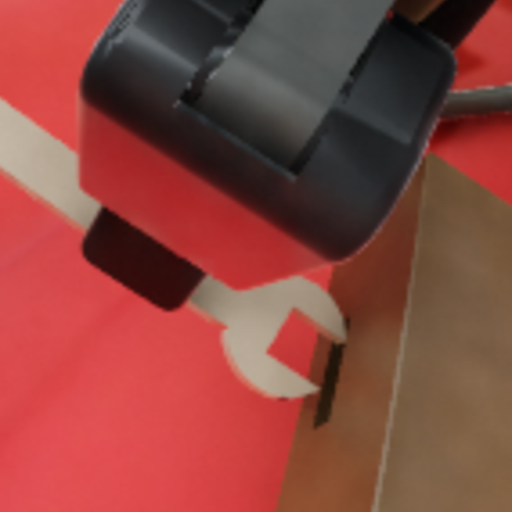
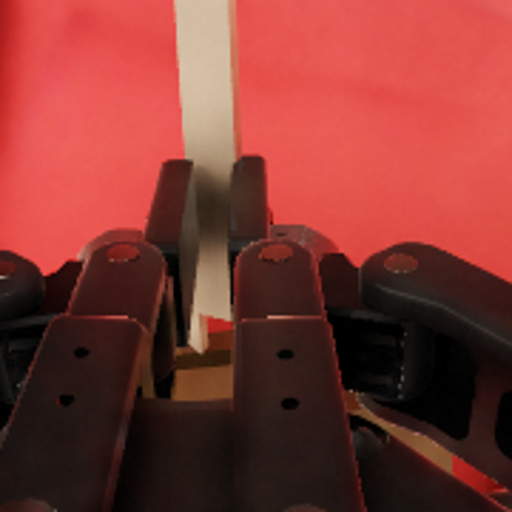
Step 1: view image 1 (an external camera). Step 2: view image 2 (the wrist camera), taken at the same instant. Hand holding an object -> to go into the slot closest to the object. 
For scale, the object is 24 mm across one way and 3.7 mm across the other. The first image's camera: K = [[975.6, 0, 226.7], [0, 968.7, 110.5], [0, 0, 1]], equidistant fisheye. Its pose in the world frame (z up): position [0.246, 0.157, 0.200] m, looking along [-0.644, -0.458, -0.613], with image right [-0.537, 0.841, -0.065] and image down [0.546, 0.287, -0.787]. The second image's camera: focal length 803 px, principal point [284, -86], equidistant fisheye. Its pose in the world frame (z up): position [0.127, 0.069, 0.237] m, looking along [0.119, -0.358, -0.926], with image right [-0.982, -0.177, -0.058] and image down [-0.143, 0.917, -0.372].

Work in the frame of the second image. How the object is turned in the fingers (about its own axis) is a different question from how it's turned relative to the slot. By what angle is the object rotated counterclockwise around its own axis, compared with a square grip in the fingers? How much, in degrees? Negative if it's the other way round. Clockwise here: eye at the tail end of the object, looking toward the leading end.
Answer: -22
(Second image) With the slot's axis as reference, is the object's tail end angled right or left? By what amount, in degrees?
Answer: 8° right
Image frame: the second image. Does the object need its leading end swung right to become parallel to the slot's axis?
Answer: Yes
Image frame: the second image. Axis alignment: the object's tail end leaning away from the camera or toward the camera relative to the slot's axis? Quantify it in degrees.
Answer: 0°
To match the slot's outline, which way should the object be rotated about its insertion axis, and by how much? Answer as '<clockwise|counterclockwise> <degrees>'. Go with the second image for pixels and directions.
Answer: counterclockwise 21
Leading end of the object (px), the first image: [329, 366]
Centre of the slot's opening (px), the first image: [332, 371]
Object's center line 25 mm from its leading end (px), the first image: [223, 294]
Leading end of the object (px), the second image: [227, 355]
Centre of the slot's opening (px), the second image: [226, 357]
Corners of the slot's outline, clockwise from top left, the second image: [172, 354], [281, 342], [282, 358], [170, 370]
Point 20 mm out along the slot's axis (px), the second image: [208, 294]
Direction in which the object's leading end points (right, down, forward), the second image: [0.02, 0.98, 0.18]
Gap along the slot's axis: 1.1 mm
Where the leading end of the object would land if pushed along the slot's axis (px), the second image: [228, 358]
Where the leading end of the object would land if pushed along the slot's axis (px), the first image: [333, 368]
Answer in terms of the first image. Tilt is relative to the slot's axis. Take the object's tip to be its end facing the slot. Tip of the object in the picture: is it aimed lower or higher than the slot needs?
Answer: lower
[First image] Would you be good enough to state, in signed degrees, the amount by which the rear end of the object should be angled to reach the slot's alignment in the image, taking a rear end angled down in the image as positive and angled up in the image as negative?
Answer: +5°
